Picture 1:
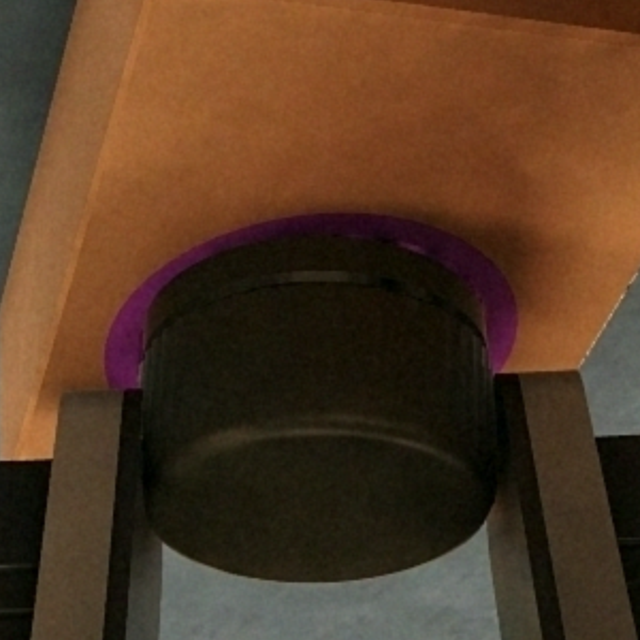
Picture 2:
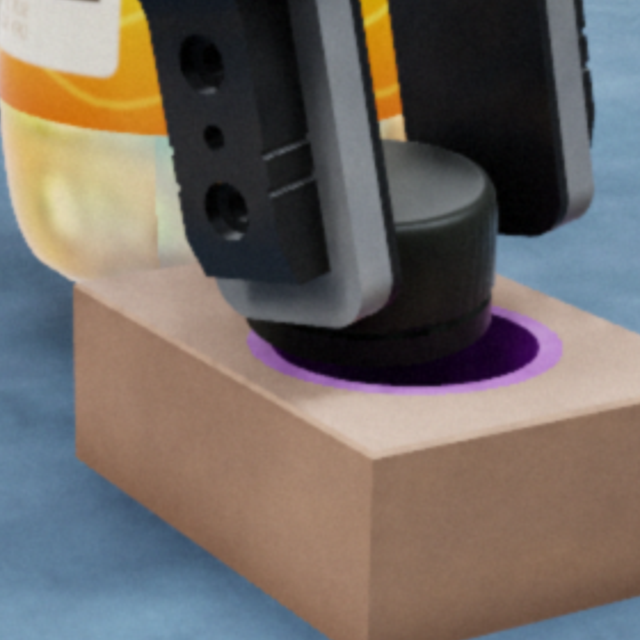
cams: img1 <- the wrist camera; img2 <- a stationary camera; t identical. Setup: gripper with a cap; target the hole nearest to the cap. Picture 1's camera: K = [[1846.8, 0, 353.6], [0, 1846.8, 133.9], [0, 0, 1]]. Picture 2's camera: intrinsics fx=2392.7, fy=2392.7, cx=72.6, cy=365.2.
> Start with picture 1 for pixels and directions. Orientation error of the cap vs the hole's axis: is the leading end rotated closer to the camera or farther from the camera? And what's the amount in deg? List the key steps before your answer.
If it were straight, the cap would be seen about 53° from end-on
It's seen about 58° from end-on
Its rear end leans 58 - 53 = 5° farther from the camera, so its leading end points closer to the camera
So: 5° closer
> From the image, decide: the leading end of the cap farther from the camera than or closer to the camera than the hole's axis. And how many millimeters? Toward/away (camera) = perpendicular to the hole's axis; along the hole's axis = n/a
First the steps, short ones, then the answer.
Picture 1: leading end at (315, 329), hole at (313, 349)
Picture 2: leading end at (367, 314), hole at (404, 341)
Let g be the gap along the axis, d the offset away from picture 1's camera, and s the offset to the right in picture 1
s ≈ 0.4 mm
In picture 1 it looks -1.6 mm out along the axis: 0.81 g + 0.59 d = -1.6
In picture 2 it looks 3.1 mm out along the axis: 0.95 g - 0.18 d + 0.26 s = 3.1
Solving: g = 2.1 mm, d = -5.6 mm
So: 5.6 mm closer
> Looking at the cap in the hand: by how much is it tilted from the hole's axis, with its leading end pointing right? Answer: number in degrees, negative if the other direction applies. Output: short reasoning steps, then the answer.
Leading end at (315, 329)
10 mm back along its center line: (316, 433)
If it were straight, that would be at (329, 427)
The difference has a component of 14.0 px left
At about 12.28 px/mm, that's 14.0 / 12.28 = 1.1 mm
Its rear end leans asin(1.1 / 10) = 6° that way, so its leading end points right
So: 6
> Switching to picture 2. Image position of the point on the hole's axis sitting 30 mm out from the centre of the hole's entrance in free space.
(411, 90)
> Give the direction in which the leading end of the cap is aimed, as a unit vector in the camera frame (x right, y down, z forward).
[0.04, 0.89, 0.45]
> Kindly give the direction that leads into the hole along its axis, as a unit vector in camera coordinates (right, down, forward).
[0.02, 0.94, 0.33]
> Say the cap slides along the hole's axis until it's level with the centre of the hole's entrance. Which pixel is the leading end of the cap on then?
(366, 331)
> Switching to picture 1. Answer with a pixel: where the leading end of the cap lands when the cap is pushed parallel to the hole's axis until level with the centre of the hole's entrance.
(312, 309)
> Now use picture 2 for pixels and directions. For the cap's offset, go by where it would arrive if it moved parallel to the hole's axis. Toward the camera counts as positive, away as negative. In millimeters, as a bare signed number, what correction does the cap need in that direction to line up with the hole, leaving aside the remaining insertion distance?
3.6
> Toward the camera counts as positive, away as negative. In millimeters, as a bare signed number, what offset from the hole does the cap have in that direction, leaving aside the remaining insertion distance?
-3.6
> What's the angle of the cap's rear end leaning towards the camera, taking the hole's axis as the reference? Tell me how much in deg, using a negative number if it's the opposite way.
8
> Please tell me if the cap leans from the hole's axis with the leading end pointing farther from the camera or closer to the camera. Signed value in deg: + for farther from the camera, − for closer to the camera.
8
